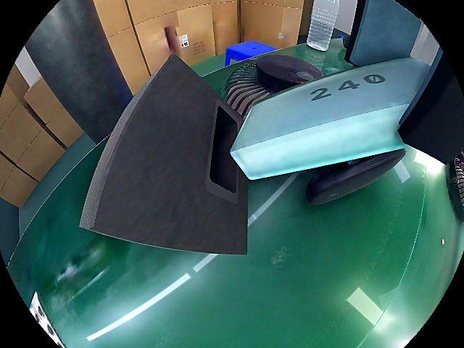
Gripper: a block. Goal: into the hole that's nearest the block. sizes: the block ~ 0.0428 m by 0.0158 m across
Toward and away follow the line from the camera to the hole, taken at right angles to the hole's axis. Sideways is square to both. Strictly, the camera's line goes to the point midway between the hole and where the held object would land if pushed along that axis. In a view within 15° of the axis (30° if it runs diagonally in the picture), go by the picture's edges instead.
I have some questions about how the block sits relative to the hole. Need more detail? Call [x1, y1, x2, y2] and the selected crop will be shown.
[184, 0, 464, 280]
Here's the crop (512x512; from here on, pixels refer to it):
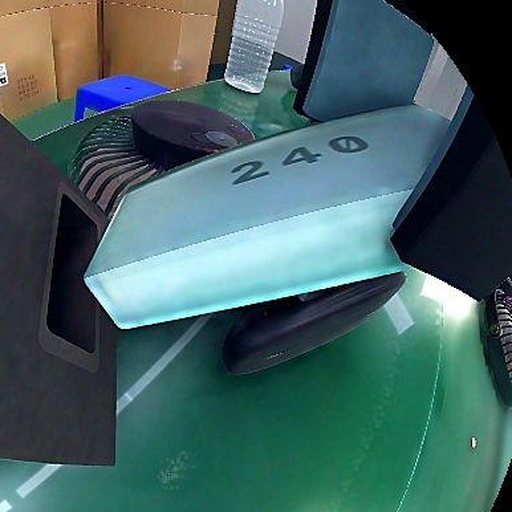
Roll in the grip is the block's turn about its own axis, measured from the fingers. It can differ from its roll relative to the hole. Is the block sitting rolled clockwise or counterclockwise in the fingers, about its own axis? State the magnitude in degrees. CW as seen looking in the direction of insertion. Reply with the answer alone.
clockwise, 11 deg
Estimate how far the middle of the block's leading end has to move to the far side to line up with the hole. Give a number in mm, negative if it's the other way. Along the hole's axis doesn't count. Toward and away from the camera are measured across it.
0
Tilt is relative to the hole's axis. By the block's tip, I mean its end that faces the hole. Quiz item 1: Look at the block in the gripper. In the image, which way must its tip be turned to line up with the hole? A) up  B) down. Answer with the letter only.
B
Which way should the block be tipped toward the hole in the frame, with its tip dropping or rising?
dropping
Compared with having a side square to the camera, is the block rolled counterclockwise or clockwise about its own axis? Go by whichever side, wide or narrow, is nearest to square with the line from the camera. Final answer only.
counterclockwise
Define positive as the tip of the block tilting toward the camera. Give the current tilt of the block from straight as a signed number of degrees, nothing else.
-4
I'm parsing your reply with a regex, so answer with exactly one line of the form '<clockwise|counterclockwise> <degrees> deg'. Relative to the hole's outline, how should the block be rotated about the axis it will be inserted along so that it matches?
counterclockwise 19 deg
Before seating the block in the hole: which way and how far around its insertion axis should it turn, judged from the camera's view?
counterclockwise 19°
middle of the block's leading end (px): [123, 247]
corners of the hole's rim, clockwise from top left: [62, 191], [97, 225], [94, 355], [45, 329]
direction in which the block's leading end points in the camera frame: [-0.79, 0.18, 0.59]
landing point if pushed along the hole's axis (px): [77, 266]
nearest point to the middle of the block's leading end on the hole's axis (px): [122, 246]
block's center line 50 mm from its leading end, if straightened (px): [320, 175]
